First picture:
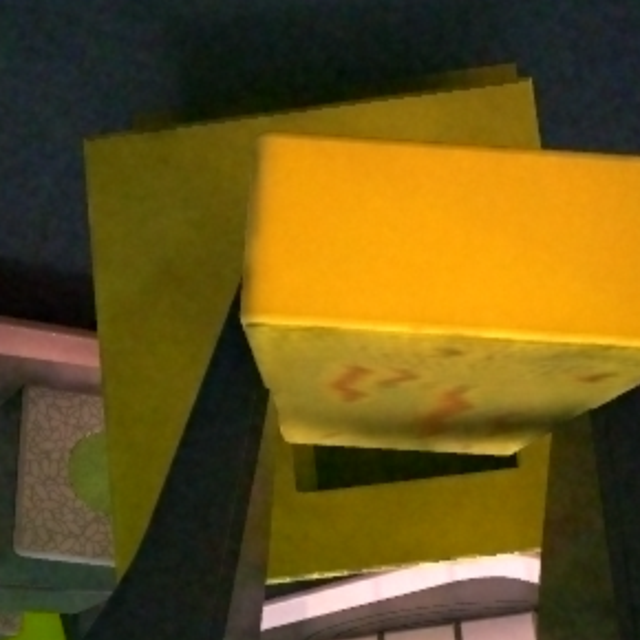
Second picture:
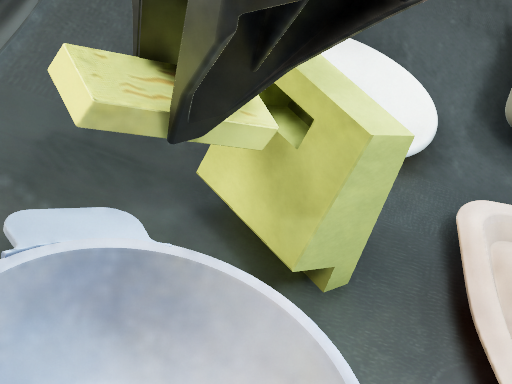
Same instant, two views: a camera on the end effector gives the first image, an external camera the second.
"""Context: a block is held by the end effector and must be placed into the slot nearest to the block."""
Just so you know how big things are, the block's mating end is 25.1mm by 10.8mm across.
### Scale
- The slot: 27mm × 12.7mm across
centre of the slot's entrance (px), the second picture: (281, 112)
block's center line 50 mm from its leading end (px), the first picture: (438, 321)
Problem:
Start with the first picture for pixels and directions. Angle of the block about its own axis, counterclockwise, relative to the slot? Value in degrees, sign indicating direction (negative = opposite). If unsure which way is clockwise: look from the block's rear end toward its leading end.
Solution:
-10
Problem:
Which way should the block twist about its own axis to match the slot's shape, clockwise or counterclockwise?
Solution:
counterclockwise
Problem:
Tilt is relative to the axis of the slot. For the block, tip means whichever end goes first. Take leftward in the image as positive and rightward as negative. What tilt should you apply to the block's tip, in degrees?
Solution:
-7°
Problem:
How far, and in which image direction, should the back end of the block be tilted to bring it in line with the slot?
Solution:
7° to the left
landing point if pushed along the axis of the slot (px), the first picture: (407, 413)
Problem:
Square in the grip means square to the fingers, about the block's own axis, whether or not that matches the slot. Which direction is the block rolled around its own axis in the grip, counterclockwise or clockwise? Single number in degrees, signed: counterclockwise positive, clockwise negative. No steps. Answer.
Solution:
1
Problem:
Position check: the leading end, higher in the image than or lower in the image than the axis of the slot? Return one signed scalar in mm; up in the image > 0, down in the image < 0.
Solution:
1.7
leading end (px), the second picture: (255, 114)
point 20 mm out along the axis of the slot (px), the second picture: (242, 110)
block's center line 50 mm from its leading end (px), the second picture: (138, 95)
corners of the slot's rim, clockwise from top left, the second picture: (265, 74), (314, 119), (297, 150), (249, 104)
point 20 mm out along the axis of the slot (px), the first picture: (389, 406)
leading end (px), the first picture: (400, 400)
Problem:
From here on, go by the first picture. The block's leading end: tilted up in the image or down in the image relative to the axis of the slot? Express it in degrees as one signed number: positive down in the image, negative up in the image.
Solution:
-1
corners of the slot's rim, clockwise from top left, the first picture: (285, 389), (508, 361), (522, 467), (296, 494)
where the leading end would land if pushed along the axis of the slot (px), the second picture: (277, 114)
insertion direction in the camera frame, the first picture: [0.07, 0.16, 0.98]
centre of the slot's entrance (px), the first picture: (402, 427)
